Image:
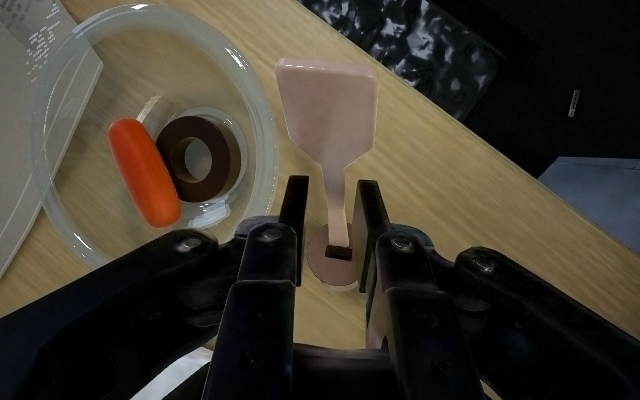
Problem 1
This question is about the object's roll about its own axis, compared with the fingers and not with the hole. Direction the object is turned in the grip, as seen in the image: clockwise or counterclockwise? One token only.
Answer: clockwise
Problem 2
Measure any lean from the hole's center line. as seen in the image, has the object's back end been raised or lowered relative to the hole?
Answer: it's been raised.
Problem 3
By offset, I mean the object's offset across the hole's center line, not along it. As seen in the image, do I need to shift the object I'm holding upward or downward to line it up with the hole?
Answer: downward
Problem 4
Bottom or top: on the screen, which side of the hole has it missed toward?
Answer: top
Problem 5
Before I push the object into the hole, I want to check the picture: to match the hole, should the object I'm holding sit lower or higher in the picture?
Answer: lower
